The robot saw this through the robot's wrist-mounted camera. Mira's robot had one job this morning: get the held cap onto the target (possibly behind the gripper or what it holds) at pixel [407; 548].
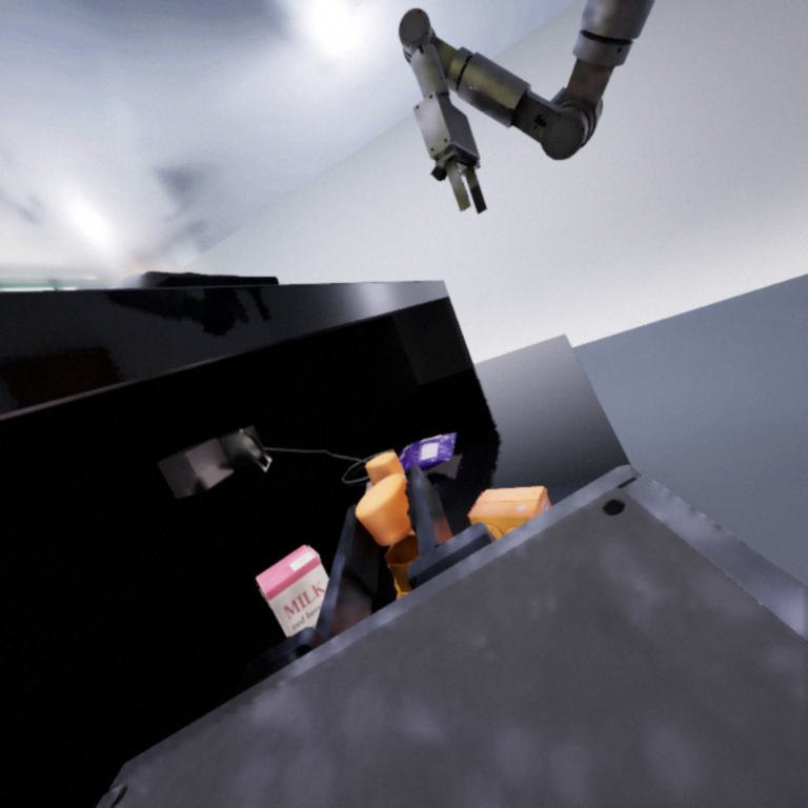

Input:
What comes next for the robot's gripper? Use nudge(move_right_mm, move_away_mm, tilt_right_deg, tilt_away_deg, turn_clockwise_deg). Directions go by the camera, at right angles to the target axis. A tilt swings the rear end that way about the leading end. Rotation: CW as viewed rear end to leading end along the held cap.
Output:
nudge(-2.7, -2.7, 15, -1, 0)
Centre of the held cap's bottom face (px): (401, 521)
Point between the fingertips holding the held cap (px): (393, 500)
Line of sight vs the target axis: 59.6°
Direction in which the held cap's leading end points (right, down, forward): [0.60, 0.78, 0.19]
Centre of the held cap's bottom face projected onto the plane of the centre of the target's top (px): (411, 543)
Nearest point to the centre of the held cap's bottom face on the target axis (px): (397, 525)
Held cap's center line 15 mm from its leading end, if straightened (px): (390, 495)
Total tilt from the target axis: 15.2°
